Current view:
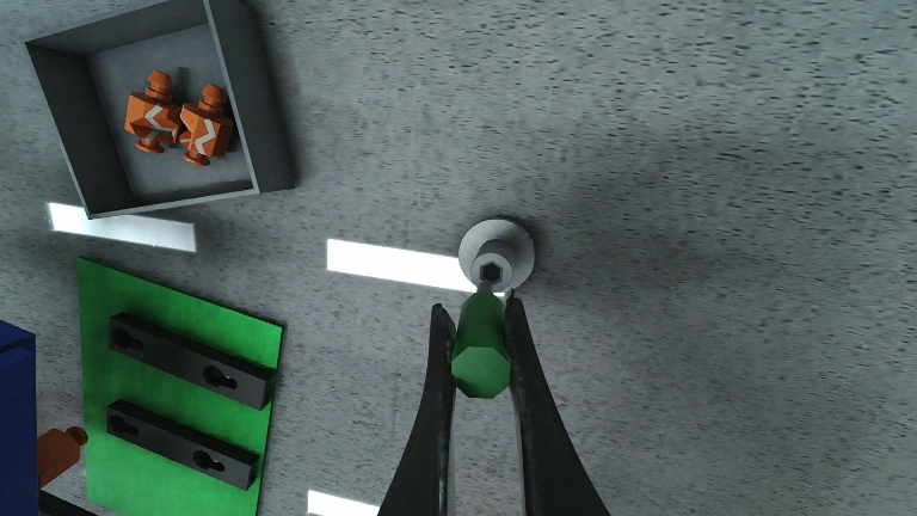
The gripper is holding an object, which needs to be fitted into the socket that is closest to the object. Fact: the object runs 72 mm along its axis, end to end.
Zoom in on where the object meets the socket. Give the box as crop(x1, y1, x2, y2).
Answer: crop(430, 220, 550, 340)
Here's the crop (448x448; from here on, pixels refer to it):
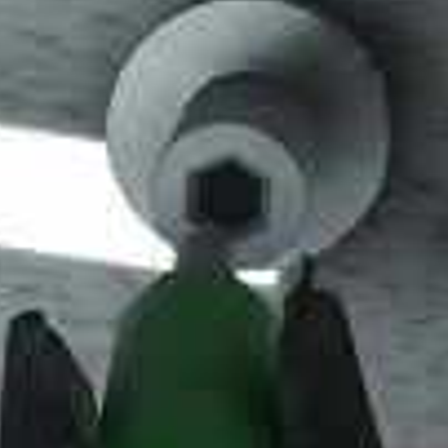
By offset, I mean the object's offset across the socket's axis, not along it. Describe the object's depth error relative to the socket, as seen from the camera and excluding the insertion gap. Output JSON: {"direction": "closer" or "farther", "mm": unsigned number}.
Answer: {"direction": "closer", "mm": 1.5}
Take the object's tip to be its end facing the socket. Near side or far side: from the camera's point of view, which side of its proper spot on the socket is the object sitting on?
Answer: Near side
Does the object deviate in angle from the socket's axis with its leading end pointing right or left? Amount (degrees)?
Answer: left, 5°
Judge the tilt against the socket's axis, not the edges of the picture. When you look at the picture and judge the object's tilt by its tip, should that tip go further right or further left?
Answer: The tip should go further right.
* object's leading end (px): [204, 238]
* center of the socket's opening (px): [228, 199]
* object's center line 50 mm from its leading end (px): [195, 428]
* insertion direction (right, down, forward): [0.17, -0.25, 0.95]
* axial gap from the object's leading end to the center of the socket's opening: 22.5 mm
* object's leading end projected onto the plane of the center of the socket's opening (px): [220, 186]
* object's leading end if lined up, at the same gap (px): [212, 253]
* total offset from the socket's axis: 2.1 mm
